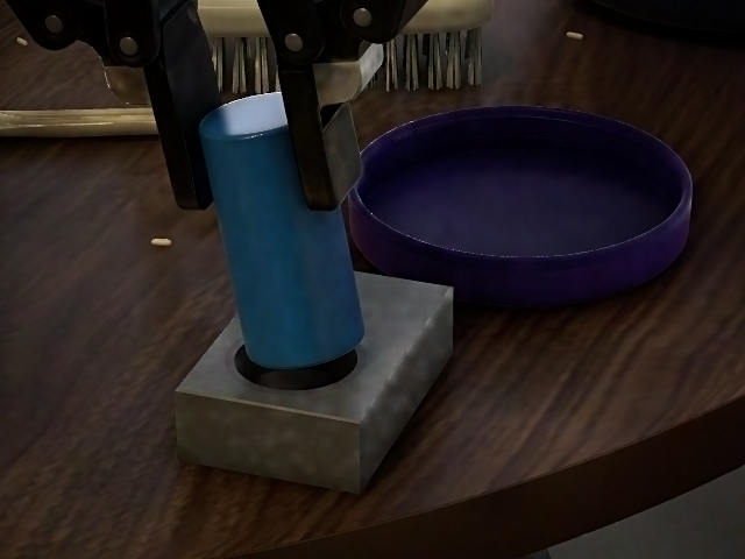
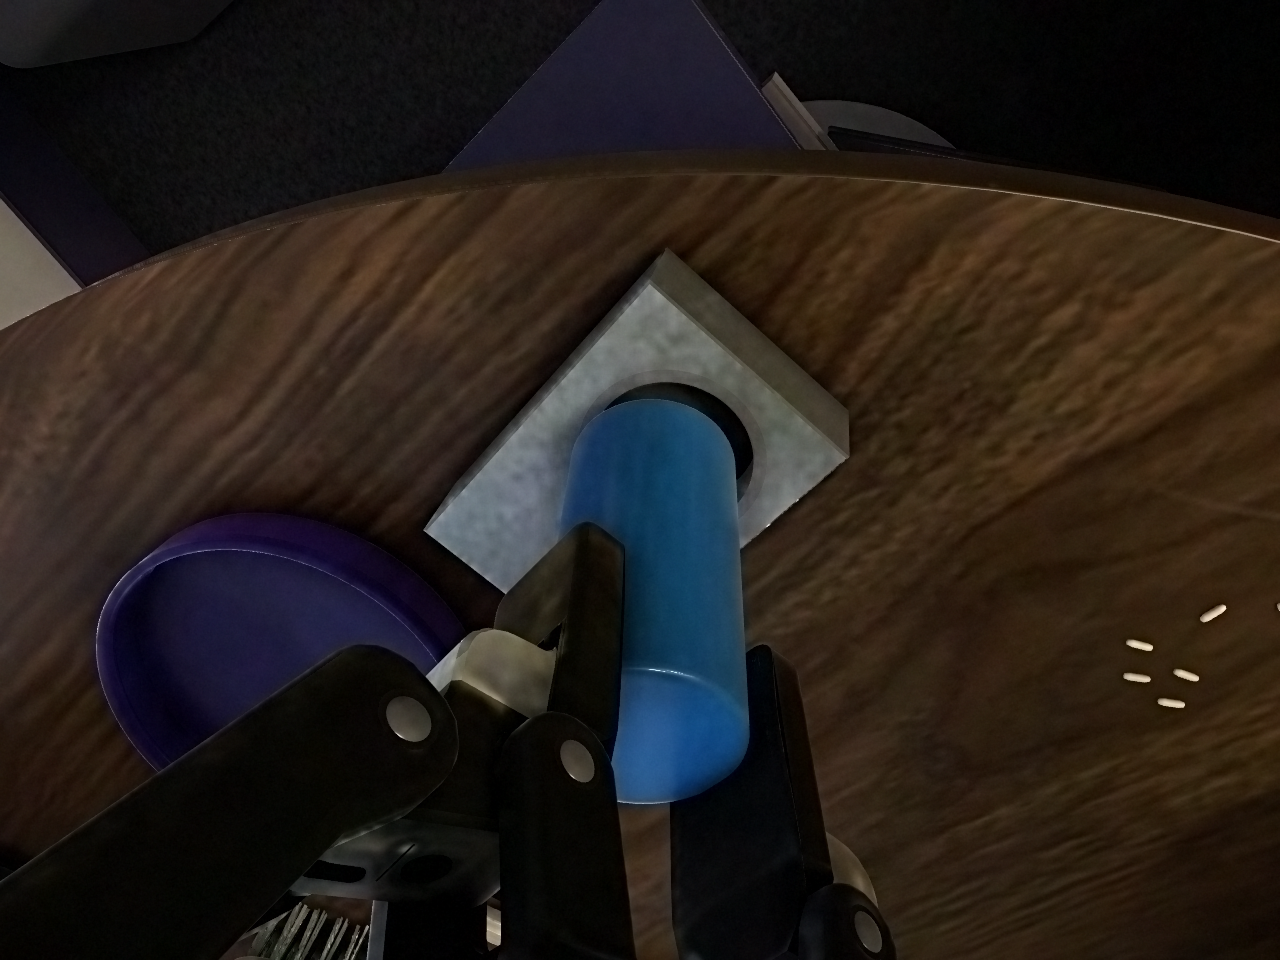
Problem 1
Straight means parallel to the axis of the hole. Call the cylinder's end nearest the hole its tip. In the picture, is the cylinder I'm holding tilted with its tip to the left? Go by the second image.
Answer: Yes
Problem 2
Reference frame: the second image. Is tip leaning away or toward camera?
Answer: toward
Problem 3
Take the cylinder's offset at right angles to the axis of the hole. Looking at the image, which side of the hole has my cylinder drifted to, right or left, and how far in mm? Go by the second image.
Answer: Left, 2.7 mm
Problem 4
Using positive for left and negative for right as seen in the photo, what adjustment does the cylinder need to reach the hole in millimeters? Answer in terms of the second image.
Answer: -2.7 mm
